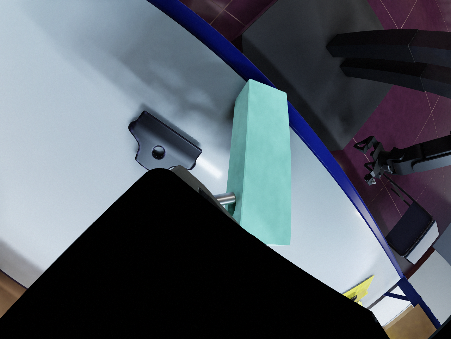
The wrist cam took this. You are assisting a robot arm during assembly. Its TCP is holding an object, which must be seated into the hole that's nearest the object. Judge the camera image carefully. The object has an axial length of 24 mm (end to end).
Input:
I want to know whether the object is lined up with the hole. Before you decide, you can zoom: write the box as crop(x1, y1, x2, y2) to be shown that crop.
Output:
crop(170, 140, 270, 240)
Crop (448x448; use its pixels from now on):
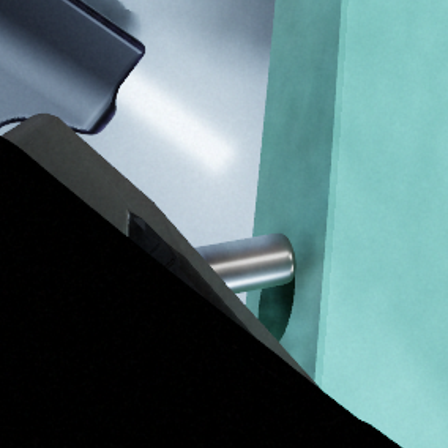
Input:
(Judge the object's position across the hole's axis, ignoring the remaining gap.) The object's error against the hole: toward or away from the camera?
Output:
Toward
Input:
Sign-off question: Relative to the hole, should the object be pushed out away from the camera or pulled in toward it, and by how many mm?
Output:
Out away from the camera, 4.9 mm
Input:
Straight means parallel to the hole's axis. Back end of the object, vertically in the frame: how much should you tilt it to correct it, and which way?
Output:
20°, up
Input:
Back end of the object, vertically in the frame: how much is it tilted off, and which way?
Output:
20°, down
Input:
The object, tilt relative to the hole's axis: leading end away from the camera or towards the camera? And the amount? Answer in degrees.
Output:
Away, 2°
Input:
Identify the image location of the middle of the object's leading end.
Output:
(288, 257)
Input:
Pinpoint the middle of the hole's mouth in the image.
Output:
(275, 300)
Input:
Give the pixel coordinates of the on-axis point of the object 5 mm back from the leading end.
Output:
(238, 266)
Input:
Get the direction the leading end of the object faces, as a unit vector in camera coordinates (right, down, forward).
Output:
[0.93, -0.13, 0.34]
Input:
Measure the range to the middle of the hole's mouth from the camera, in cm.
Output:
9.4 cm
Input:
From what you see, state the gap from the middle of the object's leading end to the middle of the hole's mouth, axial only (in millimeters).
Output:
1.2 mm
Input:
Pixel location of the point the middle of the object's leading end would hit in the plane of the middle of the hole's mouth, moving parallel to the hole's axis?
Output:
(300, 259)
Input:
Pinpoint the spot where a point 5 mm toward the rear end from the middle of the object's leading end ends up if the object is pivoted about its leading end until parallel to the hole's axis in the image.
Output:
(238, 247)
